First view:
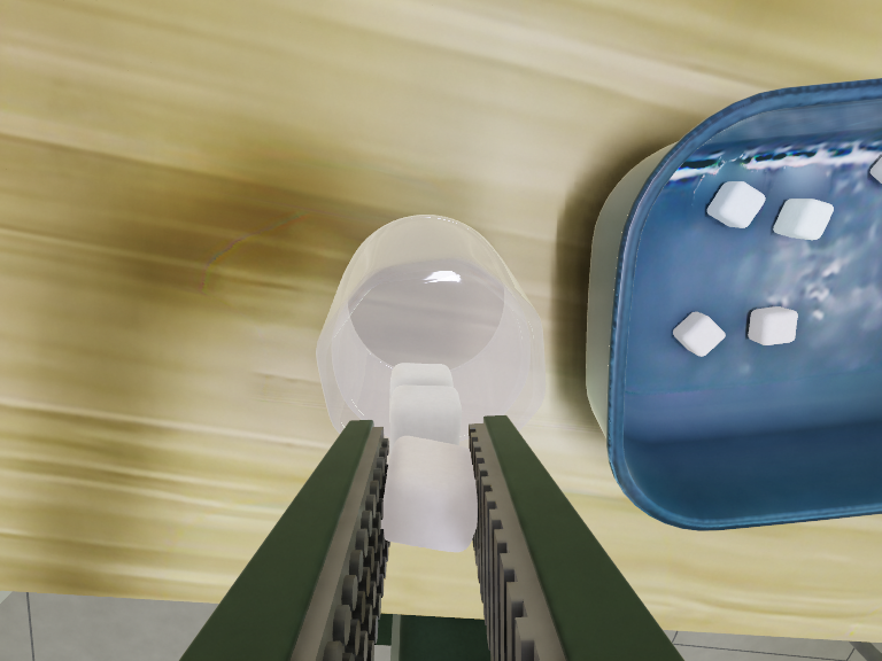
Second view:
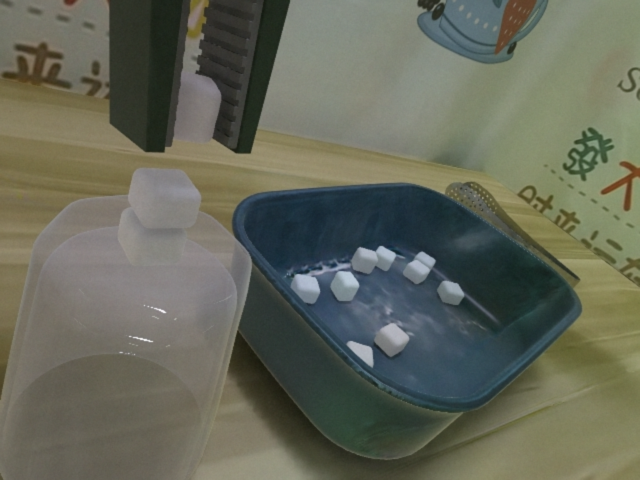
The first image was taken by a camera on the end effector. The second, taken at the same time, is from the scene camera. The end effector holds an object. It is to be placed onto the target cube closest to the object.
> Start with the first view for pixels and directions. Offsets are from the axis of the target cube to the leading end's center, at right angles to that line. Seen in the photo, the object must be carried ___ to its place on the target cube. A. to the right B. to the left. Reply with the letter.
B

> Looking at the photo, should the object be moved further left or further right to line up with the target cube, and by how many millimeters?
Further left, 0.7 mm

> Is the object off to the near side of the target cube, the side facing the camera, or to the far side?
near

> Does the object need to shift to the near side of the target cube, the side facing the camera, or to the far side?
far

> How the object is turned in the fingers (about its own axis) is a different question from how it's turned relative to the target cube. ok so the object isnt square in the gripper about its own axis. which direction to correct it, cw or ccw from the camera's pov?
ccw

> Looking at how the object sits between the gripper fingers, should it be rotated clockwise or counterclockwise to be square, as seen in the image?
Counterclockwise

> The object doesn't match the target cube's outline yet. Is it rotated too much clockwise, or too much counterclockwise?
It's rotated too much clockwise.

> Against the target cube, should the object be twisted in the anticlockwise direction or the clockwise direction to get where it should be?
anticlockwise
